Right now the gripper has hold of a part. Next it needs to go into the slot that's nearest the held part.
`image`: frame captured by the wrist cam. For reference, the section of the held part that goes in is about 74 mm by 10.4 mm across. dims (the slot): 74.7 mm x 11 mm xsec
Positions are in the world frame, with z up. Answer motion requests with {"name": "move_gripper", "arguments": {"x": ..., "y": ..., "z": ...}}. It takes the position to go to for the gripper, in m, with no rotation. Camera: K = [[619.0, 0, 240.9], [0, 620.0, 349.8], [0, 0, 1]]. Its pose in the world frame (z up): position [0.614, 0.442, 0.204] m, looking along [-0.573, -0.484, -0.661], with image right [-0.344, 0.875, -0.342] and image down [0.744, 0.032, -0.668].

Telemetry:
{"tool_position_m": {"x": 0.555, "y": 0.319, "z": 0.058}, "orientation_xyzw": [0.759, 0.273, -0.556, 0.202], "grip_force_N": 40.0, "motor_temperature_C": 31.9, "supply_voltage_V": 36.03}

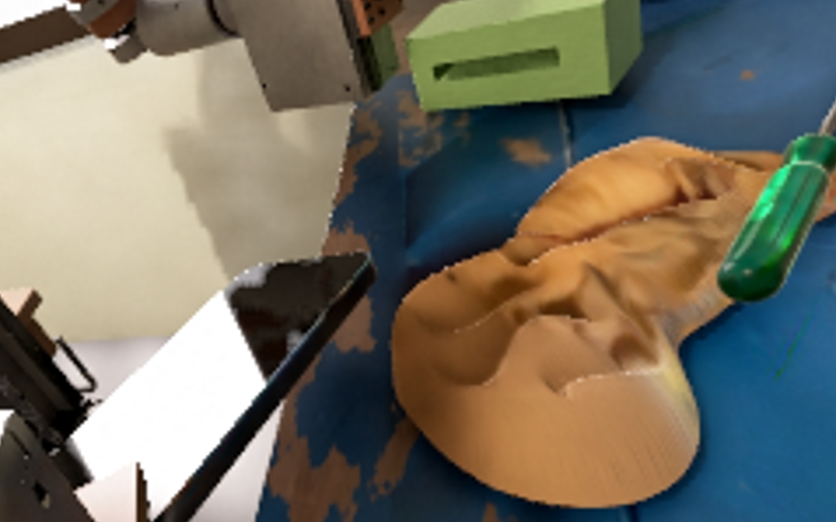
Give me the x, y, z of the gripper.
{"x": 0.555, "y": 0.319, "z": 0.058}
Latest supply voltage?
36.03 V
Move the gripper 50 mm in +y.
{"name": "move_gripper", "arguments": {"x": 0.555, "y": 0.369, "z": 0.058}}
